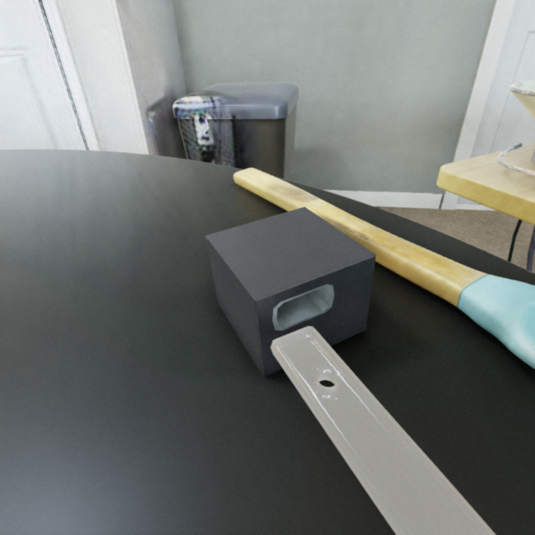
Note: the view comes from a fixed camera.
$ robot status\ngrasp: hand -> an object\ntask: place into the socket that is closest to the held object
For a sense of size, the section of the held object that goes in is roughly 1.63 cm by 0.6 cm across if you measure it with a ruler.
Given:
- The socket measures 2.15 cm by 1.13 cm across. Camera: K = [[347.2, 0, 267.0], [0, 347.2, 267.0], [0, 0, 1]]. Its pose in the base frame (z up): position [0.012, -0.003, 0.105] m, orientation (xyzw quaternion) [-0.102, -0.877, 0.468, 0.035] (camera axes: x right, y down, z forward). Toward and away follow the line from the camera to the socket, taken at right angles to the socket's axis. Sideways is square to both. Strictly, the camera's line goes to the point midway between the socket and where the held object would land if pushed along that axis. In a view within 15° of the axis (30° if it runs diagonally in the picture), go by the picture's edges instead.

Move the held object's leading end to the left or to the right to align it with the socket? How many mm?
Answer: 10 mm right
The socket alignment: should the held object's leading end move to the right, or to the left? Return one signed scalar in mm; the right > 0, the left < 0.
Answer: 10
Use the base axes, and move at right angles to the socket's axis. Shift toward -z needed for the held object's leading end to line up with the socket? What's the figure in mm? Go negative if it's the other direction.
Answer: -3
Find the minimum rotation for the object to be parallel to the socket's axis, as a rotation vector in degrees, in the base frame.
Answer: [2, 0, 0]
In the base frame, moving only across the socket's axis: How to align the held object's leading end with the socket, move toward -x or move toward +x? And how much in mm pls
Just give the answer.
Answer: 9 mm -x
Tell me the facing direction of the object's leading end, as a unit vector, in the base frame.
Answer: [0.25, -0.97, 0.03]
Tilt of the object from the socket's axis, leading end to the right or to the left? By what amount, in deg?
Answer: 0.9° right
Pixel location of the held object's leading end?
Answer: (290, 336)
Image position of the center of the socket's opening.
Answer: (304, 307)
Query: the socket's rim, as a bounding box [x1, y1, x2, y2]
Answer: [276, 287, 330, 327]
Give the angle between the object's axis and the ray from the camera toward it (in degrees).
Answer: 54.0
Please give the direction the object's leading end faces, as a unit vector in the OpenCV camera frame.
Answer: [-0.45, -0.51, 0.73]
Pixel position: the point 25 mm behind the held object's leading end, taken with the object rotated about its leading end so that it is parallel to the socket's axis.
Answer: (337, 396)
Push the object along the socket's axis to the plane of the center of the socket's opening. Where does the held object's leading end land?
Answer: (279, 322)
